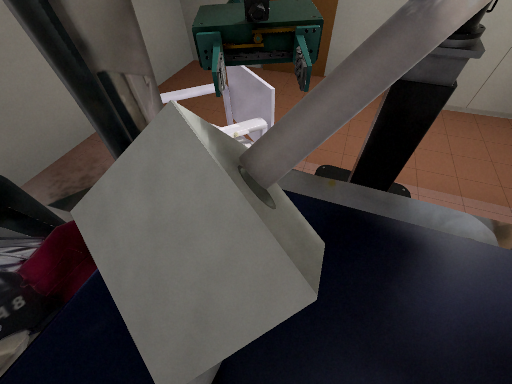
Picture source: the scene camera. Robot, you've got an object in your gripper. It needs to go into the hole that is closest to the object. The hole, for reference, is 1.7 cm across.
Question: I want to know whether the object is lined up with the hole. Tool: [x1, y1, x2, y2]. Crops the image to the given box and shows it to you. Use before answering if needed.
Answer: [180, 20, 390, 230]
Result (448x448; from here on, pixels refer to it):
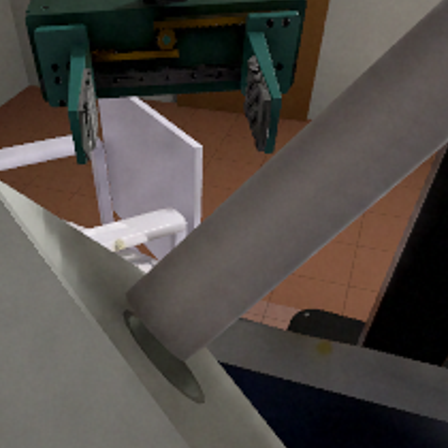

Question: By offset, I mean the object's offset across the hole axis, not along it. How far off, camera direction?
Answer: 4 mm too far from the camera.

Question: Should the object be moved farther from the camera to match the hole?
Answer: No
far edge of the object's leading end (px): (163, 322)
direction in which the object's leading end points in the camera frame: [-0.74, 0.63, 0.22]
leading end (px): (157, 326)

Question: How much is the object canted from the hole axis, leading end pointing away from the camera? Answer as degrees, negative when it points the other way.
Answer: -0.6
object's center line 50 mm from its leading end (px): (405, 106)
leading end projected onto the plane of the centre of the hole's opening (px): (151, 331)

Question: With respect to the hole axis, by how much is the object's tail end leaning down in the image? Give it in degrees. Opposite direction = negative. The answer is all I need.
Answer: -0.2
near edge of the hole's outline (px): (156, 365)
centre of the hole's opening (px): (165, 356)
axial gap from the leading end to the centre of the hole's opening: 1 mm
